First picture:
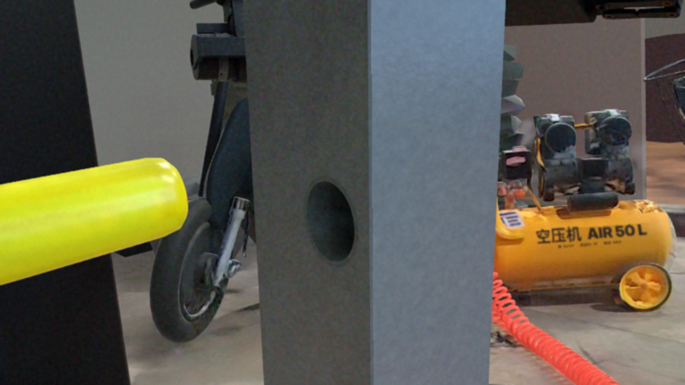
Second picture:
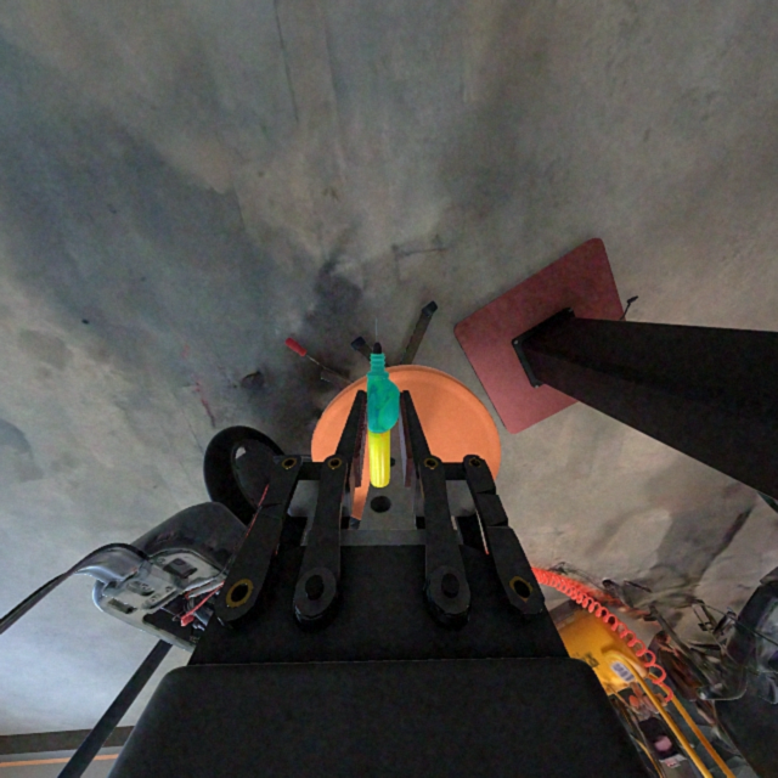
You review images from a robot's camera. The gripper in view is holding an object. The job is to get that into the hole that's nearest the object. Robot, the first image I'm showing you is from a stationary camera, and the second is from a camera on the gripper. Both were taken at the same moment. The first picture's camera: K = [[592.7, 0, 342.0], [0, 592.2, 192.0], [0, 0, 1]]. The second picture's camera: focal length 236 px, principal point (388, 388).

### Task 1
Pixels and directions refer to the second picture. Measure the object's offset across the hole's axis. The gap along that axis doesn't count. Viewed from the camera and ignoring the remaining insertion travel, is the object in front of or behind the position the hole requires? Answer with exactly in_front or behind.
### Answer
in_front
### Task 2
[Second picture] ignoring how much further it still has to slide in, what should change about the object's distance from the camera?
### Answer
make it farther
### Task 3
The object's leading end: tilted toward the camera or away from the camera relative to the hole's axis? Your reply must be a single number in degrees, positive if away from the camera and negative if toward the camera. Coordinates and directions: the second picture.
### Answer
-4
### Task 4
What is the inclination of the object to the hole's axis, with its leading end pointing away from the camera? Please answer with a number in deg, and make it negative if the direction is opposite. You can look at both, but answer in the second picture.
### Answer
-4
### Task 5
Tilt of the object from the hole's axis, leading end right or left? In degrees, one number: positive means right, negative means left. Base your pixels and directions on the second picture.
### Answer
-1
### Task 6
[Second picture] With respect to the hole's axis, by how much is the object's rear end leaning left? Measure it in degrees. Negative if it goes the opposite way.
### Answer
-1
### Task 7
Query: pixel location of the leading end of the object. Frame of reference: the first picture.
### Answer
(179, 191)
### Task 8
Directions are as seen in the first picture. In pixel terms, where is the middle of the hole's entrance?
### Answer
(329, 221)
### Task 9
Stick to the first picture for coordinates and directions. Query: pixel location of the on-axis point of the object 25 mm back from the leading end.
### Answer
(42, 224)
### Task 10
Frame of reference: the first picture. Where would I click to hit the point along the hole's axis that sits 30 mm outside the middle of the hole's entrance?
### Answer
(210, 248)
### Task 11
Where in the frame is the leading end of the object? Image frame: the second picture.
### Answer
(380, 483)
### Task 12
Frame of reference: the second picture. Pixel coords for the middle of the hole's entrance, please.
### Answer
(380, 504)
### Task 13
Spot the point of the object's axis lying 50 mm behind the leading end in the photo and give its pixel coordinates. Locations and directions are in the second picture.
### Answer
(379, 427)
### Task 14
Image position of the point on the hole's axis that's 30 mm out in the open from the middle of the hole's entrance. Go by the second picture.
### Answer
(379, 477)
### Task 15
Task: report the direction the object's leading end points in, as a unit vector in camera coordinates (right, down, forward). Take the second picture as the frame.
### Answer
[0.01, 0.96, 0.27]
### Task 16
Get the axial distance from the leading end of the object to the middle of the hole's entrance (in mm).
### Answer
34.6 mm
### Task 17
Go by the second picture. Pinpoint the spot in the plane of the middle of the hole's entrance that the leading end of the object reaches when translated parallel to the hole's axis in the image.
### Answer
(381, 515)
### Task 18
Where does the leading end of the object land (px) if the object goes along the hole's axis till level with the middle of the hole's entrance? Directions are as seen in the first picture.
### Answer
(322, 168)
